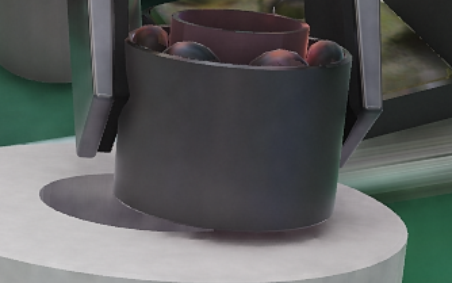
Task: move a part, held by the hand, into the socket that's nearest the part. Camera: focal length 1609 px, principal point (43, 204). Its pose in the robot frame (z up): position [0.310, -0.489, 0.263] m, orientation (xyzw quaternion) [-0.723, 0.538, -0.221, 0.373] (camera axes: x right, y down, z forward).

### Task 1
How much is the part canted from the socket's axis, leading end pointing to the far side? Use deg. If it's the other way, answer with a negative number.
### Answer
1

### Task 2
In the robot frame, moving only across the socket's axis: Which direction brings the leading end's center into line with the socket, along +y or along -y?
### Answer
+y

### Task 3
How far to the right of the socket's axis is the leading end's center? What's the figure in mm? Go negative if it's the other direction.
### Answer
15.1

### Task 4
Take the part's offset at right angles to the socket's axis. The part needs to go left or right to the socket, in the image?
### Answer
Left

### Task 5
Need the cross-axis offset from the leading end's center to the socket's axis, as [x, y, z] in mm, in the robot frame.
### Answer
[0.5, 15.6, -0.2]

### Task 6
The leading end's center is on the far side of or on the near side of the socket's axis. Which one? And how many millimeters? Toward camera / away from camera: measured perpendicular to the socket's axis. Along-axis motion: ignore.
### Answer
Near side, 4.0 mm

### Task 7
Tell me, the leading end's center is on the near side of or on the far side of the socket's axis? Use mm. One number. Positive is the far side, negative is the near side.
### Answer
-4.0

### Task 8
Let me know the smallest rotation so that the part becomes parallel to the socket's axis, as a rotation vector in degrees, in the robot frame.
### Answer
[0, 1, 0]

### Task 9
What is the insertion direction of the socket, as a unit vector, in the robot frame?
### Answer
[-0.43, 0.00, -0.91]
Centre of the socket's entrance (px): (148, 201)
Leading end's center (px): (222, 199)
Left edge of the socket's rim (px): (39, 191)
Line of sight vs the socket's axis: 75°
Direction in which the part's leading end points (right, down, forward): [-0.06, 0.96, 0.28]
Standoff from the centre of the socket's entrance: 2.7 mm
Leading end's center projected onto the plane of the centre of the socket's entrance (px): (221, 212)
